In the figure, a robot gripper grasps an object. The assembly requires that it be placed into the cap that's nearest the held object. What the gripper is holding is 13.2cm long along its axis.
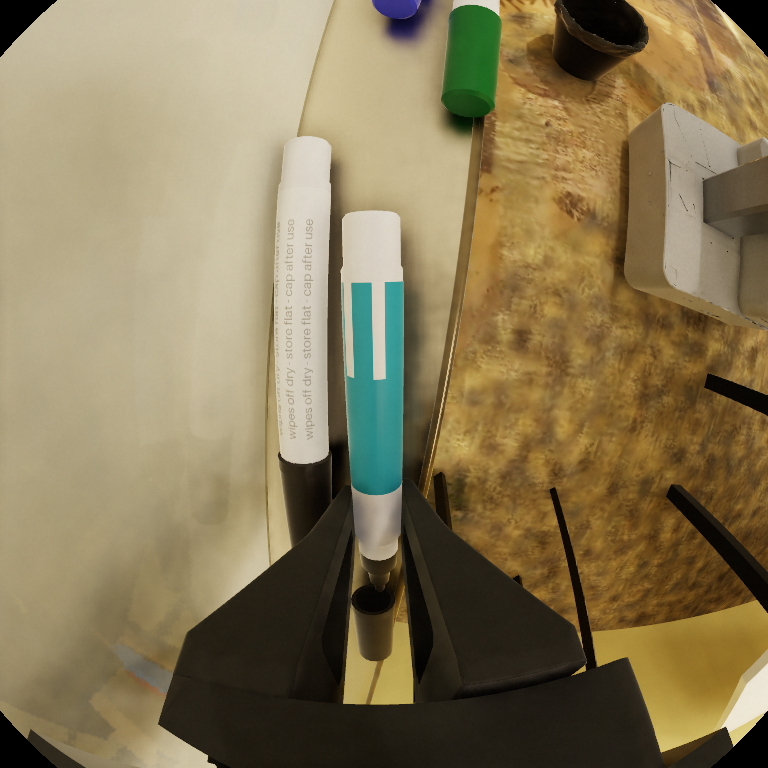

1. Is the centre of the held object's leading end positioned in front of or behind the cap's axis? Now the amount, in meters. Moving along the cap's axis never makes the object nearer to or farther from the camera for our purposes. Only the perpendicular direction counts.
0.0021 m behind
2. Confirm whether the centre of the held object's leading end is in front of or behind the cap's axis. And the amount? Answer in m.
0.0021 m behind
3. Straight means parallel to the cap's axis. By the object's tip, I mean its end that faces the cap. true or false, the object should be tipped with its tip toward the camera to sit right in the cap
true
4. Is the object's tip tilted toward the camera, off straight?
No.
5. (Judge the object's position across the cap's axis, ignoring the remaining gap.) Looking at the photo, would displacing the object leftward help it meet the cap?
Yes
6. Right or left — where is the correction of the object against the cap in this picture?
Left
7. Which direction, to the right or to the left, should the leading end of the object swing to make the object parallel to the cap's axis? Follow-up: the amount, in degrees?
0°
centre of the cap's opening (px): [373, 598]
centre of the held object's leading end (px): [379, 590]
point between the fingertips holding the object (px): [377, 495]
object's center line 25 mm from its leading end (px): [378, 550]
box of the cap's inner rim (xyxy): [355, 586, 391, 611]
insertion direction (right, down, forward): [0.01, 0.97, 0.23]
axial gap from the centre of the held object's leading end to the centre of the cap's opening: 0.0028 m
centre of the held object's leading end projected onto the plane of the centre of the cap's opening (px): [379, 595]
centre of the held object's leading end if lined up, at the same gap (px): [373, 594]
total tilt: 6°
